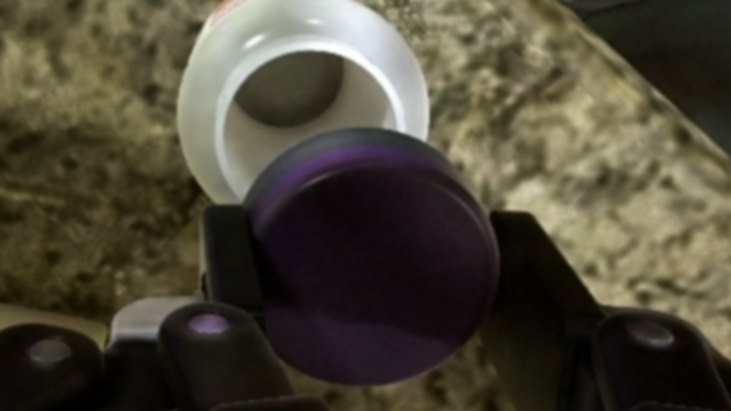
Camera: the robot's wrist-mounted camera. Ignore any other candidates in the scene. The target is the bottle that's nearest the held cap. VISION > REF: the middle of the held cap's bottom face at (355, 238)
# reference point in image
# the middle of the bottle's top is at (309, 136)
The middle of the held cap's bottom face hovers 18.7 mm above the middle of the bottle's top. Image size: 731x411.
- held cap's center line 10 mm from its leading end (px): (366, 269)
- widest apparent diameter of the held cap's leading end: 245 px
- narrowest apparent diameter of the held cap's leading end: 214 px
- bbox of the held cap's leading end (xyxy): [233, 125, 476, 342]
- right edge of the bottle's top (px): (407, 137)
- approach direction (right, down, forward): [0.07, -0.13, 0.99]
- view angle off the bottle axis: 11 deg
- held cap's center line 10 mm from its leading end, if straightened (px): (362, 256)
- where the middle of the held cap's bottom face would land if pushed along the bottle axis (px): (343, 209)
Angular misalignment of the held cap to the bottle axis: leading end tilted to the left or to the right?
left
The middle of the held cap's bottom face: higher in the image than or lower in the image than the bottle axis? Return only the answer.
lower
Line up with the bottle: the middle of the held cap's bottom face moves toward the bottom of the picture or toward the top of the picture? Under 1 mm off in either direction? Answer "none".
up
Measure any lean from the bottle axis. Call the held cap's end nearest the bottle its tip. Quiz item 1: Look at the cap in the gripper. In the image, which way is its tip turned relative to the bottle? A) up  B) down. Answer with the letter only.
A
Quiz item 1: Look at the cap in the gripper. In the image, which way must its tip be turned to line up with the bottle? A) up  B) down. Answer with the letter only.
B
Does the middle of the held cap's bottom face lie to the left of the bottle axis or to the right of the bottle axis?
right
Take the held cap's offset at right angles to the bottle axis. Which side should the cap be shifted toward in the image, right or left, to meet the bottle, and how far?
Left, 6.3 mm
